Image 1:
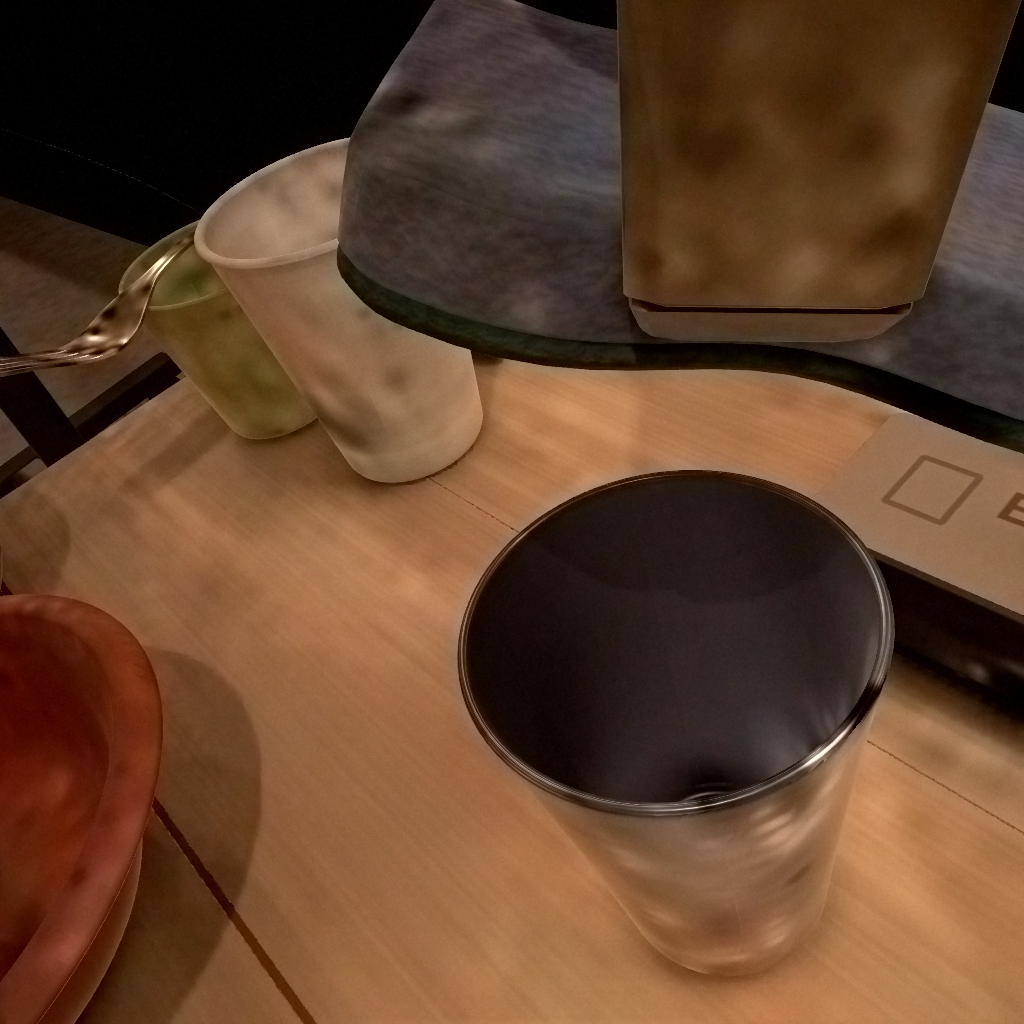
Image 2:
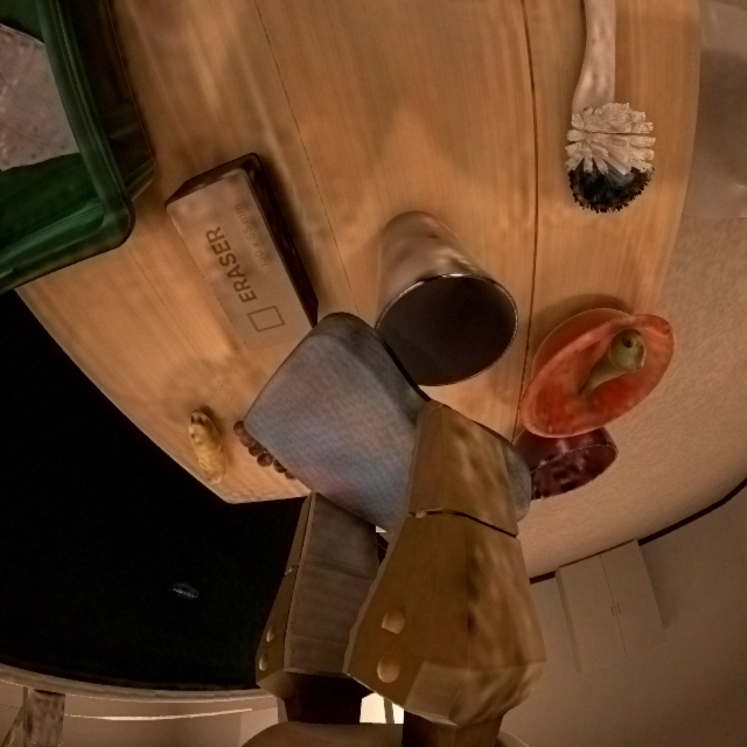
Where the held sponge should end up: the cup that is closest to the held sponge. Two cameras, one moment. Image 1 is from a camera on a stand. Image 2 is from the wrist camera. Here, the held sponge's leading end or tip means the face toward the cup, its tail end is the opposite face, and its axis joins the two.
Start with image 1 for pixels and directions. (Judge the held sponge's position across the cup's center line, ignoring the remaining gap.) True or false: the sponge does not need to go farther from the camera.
True
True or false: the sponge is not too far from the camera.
False
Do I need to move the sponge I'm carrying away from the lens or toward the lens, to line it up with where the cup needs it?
I need to move it toward the lens.
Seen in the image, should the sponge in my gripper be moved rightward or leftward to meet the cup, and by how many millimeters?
Leftward, 20.1 mm
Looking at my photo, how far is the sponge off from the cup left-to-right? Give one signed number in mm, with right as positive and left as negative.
+20.1 mm
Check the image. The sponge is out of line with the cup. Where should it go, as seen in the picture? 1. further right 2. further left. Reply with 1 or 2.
2
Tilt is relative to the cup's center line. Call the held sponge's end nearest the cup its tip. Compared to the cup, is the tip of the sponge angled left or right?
Left.
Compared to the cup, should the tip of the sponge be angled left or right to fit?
Right.
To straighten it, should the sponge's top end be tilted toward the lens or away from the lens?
Away from the lens, 2 degrees.
